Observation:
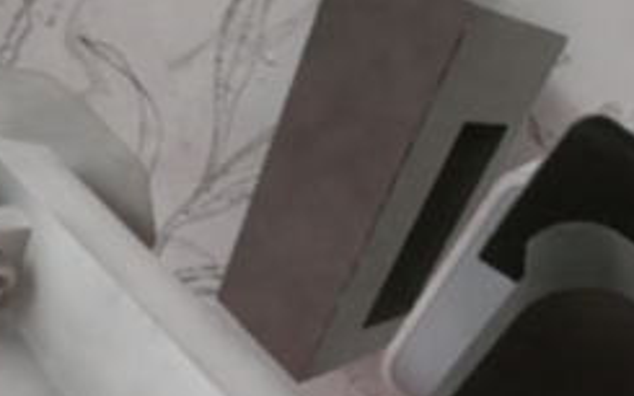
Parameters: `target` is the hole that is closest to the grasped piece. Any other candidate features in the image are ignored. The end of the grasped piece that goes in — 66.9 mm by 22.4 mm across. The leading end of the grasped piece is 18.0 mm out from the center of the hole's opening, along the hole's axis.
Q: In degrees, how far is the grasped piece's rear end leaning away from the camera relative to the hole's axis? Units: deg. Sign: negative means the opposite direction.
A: 13
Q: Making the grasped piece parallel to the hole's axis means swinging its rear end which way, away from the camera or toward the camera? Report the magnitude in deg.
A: toward, 13°
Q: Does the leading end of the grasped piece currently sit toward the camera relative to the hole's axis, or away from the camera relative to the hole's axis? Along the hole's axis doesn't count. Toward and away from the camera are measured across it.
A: toward
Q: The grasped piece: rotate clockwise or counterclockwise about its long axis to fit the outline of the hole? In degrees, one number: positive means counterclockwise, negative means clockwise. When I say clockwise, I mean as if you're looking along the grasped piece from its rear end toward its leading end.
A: 1
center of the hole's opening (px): [432, 231]
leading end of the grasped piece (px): [450, 264]
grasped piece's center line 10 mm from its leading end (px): [483, 289]
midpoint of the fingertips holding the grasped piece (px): [538, 321]
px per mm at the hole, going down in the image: 3.6
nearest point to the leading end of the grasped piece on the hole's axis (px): [479, 269]
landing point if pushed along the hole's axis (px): [399, 221]
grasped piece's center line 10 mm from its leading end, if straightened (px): [481, 289]
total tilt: 13°
